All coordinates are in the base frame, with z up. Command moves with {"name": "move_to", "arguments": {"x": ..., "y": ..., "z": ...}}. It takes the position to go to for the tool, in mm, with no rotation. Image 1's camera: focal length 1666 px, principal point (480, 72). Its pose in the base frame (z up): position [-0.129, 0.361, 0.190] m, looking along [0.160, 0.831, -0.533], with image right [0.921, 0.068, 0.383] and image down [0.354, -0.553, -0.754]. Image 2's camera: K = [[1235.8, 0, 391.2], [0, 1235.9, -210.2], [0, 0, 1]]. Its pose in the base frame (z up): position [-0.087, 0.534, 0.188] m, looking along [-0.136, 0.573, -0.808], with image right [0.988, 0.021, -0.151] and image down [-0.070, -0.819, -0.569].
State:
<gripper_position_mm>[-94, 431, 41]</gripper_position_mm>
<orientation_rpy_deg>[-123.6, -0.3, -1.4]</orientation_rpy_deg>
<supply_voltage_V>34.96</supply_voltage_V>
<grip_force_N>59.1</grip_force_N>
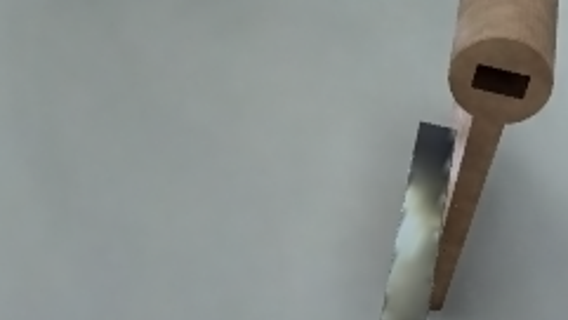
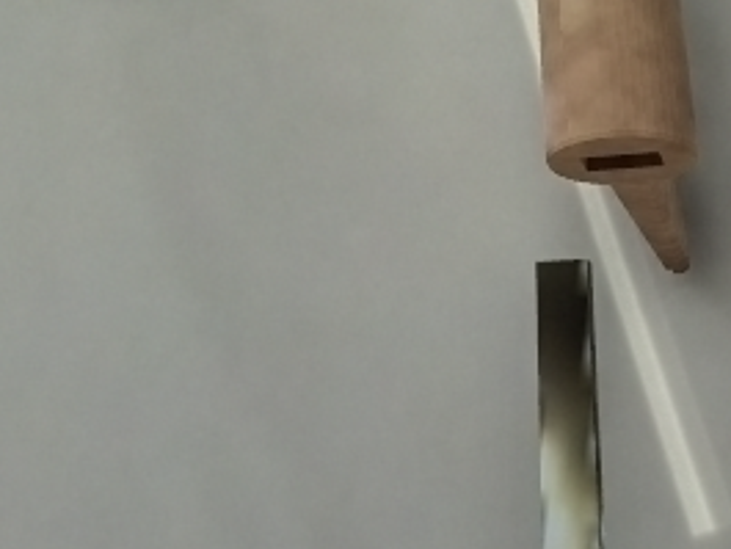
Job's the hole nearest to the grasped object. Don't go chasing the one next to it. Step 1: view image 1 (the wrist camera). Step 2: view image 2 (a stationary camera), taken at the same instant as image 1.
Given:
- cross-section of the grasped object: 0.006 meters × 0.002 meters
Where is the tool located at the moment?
[-94, 431, 41]
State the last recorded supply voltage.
34.96 V
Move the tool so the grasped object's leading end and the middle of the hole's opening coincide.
{"name": "move_to", "arguments": {"x": -87, "y": 440, "z": 48}}
